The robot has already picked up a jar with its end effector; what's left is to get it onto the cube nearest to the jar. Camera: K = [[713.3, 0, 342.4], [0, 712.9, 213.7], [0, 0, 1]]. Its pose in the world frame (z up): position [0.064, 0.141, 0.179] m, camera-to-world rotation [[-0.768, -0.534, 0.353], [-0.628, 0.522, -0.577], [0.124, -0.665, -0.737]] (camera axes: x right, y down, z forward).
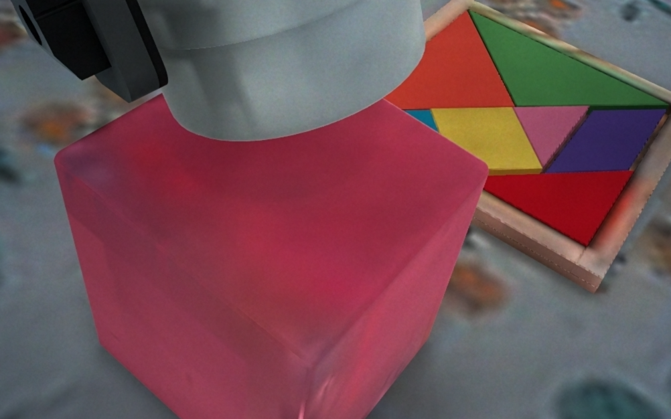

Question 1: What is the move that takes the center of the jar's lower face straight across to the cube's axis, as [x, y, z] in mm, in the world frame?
[0.3, 0.3, 0.0]

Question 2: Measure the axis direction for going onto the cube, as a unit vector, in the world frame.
[0.00, 0.00, -1.00]

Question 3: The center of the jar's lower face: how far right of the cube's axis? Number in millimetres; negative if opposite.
0.4

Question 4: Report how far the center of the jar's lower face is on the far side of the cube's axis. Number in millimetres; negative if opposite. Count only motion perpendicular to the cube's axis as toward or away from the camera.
0.0

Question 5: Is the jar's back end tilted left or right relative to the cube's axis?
Left

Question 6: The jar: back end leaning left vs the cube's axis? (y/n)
Yes

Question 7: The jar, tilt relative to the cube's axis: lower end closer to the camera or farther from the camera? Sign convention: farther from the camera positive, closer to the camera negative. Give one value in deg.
-13

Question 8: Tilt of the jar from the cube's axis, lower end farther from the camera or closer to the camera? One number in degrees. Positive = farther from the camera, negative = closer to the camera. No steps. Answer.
-13
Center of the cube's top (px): (287, 161)
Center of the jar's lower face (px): (297, 72)
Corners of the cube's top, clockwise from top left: (43, 151), (273, 27), (509, 169), (308, 367)
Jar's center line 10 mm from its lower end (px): (282, 23)
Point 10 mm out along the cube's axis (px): (290, 126)
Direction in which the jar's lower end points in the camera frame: [0.25, 0.79, 0.56]
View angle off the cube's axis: 46°

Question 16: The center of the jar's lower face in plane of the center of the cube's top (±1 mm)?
No
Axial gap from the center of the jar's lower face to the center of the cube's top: 23.7 mm
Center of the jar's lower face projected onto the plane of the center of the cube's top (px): (289, 161)
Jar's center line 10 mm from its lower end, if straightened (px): (301, 27)
